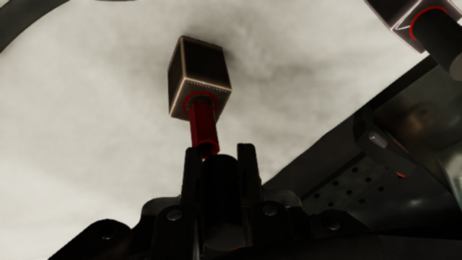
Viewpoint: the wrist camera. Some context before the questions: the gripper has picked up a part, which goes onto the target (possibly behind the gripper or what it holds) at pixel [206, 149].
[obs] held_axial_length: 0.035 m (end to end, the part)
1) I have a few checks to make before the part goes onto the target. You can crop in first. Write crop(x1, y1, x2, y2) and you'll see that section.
crop(130, 90, 290, 250)
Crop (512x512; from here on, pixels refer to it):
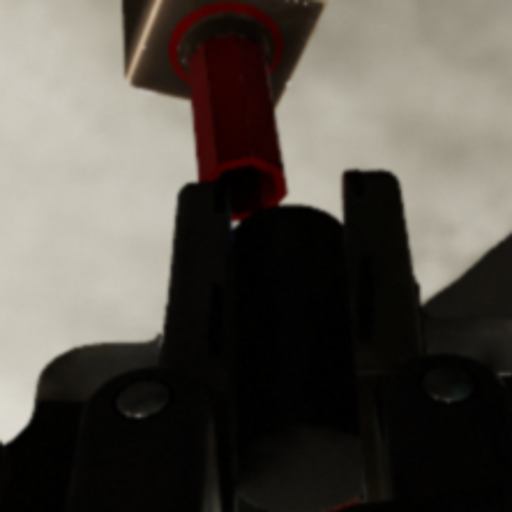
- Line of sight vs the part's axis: 46°
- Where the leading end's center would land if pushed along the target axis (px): (275, 170)

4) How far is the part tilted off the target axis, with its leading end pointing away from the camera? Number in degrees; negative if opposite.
1
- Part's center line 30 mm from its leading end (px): (301, 437)
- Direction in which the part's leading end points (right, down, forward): [-0.07, -0.64, 0.76]

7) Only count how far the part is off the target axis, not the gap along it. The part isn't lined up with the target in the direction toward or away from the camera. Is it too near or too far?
Too near

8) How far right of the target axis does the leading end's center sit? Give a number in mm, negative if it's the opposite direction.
4.8

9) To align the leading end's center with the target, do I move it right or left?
Left

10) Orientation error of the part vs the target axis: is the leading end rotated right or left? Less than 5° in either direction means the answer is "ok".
ok
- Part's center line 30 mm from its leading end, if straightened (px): (317, 438)
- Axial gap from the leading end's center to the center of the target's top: 15.3 mm
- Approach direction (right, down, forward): [-0.13, -0.66, 0.74]
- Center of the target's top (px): (243, 190)
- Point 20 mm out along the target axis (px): (257, 296)
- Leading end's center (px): (287, 249)
